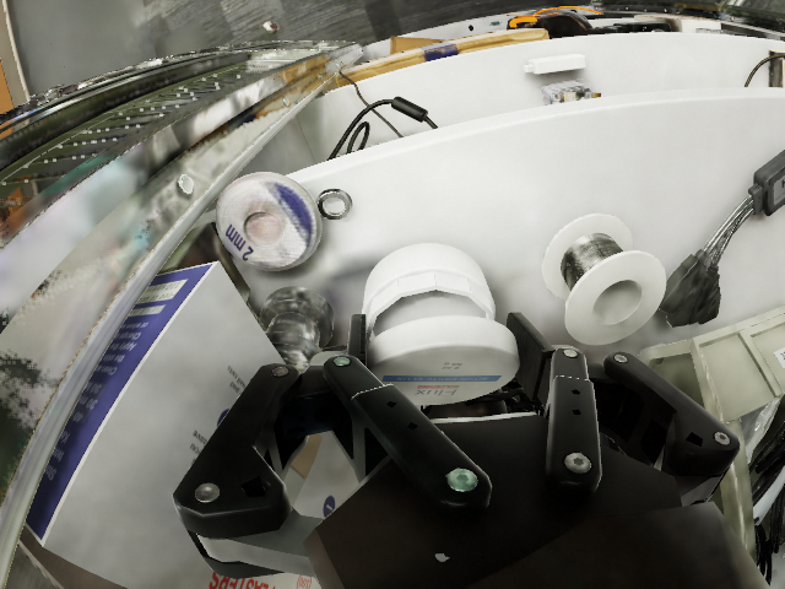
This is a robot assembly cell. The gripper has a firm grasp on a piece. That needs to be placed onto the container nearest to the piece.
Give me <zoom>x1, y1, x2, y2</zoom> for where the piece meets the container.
<zoom>340, 190, 570, 420</zoom>
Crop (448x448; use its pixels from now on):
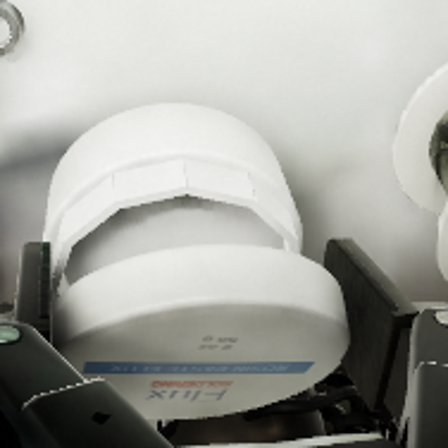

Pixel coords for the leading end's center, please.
(194, 318)

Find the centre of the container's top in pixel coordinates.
(178, 289)

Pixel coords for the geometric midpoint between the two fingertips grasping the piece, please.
(187, 270)

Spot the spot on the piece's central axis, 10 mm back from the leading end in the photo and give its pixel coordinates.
(198, 361)

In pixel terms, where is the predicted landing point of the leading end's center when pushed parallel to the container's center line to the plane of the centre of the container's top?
(190, 288)

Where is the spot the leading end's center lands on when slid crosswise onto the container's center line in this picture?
(181, 319)

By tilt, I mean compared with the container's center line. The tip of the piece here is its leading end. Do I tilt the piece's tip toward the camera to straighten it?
No.

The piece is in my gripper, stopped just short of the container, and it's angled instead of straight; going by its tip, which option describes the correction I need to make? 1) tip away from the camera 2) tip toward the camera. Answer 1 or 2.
1

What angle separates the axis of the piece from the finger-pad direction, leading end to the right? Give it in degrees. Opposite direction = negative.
0
